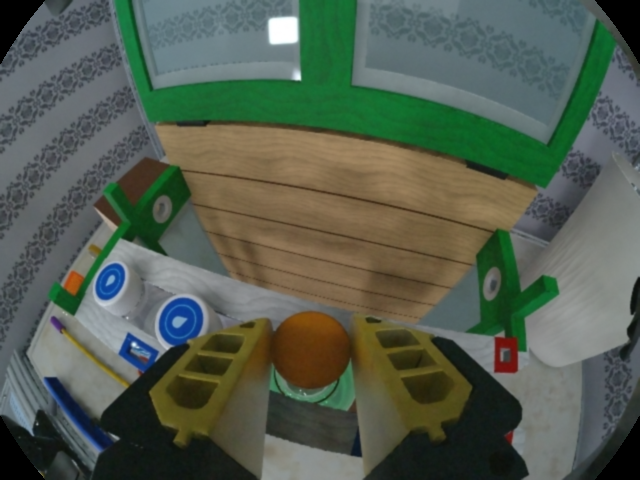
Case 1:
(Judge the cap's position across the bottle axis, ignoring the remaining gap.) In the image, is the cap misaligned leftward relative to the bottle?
No

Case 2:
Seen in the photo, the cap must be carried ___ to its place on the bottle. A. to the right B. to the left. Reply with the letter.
B

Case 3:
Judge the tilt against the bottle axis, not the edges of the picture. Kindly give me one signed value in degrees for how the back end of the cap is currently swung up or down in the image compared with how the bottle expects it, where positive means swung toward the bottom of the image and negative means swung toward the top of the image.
+4°

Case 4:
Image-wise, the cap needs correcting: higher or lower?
Lower

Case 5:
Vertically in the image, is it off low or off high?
High
